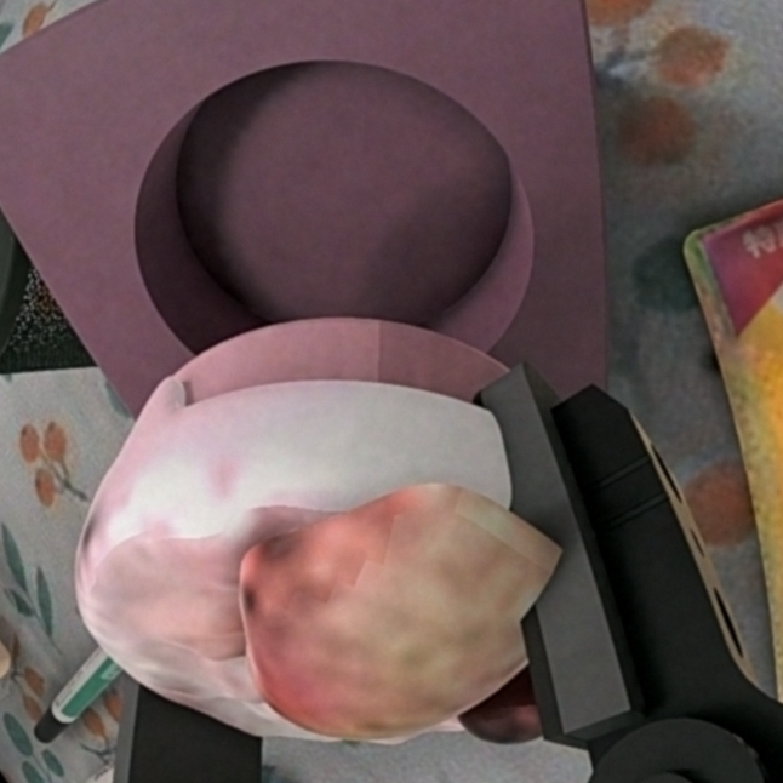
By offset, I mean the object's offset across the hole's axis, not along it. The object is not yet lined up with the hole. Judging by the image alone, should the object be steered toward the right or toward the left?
Toward the left
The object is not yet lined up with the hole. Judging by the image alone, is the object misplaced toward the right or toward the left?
Toward the right
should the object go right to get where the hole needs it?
no
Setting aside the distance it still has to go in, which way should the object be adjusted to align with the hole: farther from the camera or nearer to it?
Nearer
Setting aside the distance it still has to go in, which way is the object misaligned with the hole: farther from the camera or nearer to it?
Farther
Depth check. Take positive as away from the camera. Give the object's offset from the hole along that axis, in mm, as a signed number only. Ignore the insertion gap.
+16.4
